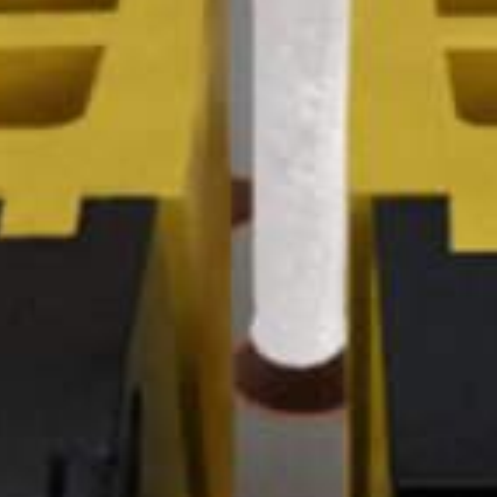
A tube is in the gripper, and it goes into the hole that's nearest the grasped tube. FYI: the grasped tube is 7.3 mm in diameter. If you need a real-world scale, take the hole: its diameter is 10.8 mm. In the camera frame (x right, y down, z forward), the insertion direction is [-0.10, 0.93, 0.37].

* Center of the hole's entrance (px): (296, 373)
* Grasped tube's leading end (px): (299, 332)
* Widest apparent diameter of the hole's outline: 139 px
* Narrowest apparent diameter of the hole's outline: 78 px
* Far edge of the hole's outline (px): (300, 335)
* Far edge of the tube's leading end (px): (301, 299)
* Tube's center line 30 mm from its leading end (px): (302, 20)
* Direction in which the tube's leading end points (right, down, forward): [-0.03, 0.84, 0.54]
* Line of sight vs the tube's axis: 46°
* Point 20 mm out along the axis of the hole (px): (318, 149)
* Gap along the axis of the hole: 5.1 mm
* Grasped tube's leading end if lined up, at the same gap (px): (302, 317)
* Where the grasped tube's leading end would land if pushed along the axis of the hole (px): (293, 388)

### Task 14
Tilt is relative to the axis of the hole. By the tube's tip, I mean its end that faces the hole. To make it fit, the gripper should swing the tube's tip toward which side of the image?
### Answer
Left

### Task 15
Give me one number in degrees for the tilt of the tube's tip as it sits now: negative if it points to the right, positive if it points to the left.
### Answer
-4°

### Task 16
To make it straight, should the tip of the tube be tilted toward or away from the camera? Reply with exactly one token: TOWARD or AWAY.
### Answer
TOWARD

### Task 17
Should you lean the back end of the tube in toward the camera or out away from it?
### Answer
away

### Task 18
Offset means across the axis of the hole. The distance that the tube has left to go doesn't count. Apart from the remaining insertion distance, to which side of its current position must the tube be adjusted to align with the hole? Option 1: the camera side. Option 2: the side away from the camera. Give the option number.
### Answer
2
